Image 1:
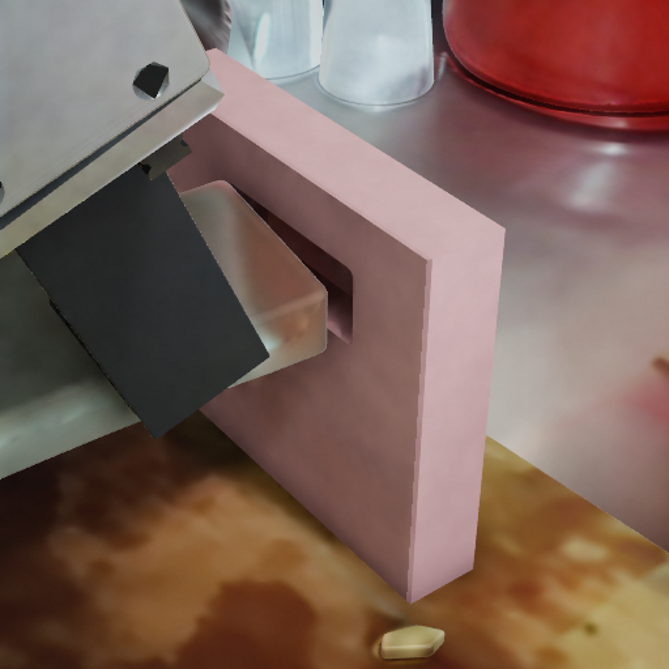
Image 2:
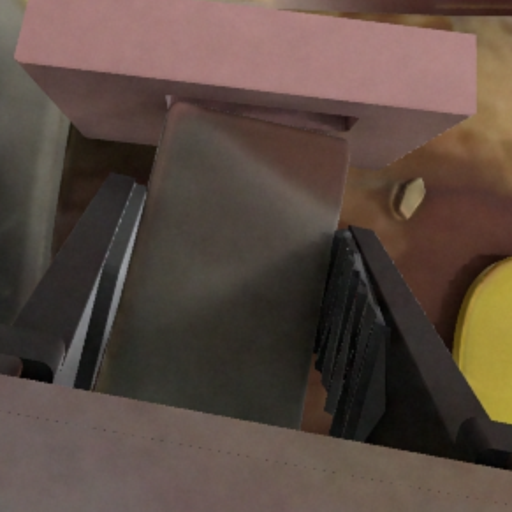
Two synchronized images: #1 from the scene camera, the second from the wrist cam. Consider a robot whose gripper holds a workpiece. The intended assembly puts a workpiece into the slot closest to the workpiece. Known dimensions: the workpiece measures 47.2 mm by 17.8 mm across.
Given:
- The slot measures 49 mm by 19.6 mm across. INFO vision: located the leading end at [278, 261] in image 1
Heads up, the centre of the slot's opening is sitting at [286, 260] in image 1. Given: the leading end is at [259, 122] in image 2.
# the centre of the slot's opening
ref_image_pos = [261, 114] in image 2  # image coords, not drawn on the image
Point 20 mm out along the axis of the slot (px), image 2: [253, 193]
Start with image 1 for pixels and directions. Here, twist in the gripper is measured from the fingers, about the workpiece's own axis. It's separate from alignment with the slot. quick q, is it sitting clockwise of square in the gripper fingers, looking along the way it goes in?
yes
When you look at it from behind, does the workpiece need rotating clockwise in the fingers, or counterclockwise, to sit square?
counterclockwise
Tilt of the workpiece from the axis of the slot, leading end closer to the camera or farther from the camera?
Closer
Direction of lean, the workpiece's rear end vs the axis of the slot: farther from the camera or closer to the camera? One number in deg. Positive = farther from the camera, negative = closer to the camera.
7
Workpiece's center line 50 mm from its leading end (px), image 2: [215, 330]
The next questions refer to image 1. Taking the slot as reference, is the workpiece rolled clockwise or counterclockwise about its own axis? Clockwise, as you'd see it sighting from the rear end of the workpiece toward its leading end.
Clockwise
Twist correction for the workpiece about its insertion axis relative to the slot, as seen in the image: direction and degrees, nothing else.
counterclockwise 7°
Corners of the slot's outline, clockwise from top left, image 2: [165, 94], [361, 117], [347, 132], [169, 111]
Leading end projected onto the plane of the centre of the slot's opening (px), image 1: [286, 258]
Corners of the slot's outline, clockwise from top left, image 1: [224, 178], [353, 272], [352, 347], [227, 250]
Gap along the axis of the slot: 2.2 mm
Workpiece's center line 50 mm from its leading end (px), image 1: [72, 337]
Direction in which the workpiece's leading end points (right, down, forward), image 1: [0.85, -0.34, 0.39]
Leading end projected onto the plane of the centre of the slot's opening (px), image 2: [260, 113]
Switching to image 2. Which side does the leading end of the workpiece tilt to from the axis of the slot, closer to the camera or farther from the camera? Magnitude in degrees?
Closer, 3°
